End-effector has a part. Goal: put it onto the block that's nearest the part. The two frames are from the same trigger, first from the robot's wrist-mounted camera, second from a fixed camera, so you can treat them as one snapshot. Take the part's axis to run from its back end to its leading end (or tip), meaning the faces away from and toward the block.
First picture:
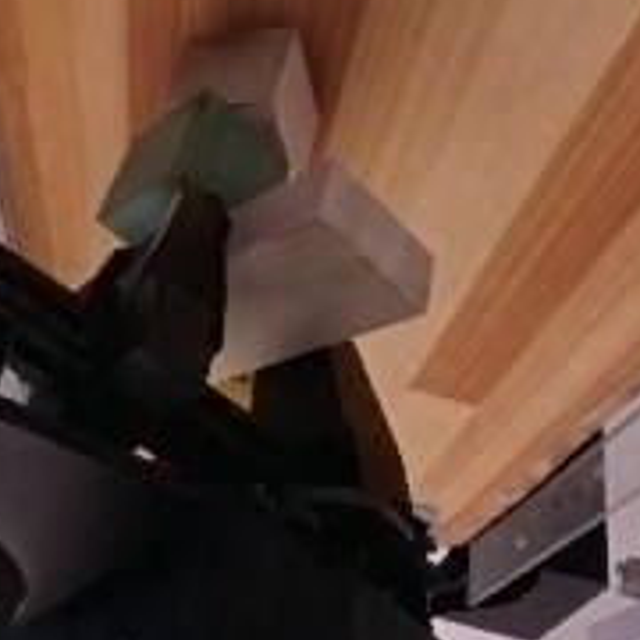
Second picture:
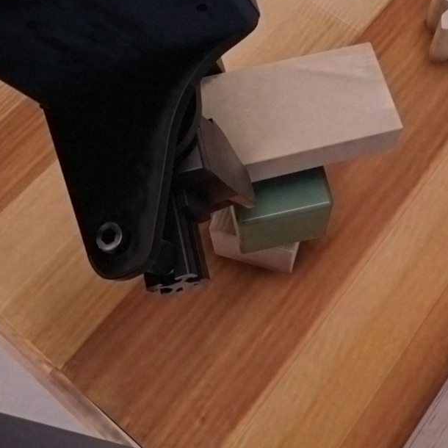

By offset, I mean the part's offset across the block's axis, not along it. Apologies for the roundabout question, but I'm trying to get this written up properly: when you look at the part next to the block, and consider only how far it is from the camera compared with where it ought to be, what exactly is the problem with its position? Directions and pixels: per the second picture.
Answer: It's too far from the camera
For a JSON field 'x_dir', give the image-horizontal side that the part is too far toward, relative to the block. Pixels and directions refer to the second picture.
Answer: left
